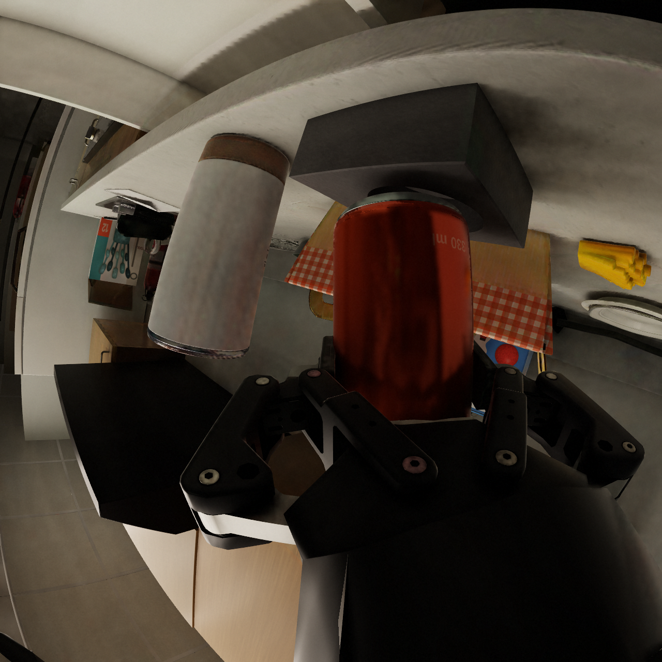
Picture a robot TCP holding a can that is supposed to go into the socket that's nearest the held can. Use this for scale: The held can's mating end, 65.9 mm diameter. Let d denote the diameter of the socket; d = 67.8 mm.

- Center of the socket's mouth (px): (425, 211)
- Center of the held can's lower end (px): (400, 212)
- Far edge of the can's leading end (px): (398, 229)
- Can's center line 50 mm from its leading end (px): (403, 313)
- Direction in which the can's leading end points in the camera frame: [0.00, -1.00, 0.02]
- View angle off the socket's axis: 72°
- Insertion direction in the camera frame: [0.26, -0.96, -0.11]
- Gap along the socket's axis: 11.3 mm
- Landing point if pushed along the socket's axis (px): (405, 192)
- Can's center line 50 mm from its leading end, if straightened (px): (374, 309)
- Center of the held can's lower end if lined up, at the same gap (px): (421, 230)

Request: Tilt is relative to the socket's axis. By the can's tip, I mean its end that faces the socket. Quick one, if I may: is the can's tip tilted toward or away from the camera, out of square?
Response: Away

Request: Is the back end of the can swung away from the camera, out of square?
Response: No

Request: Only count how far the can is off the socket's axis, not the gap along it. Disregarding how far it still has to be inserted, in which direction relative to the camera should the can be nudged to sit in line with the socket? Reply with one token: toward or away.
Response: away

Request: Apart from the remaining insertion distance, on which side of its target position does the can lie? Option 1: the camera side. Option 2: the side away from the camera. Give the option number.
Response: 1
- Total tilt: 17°
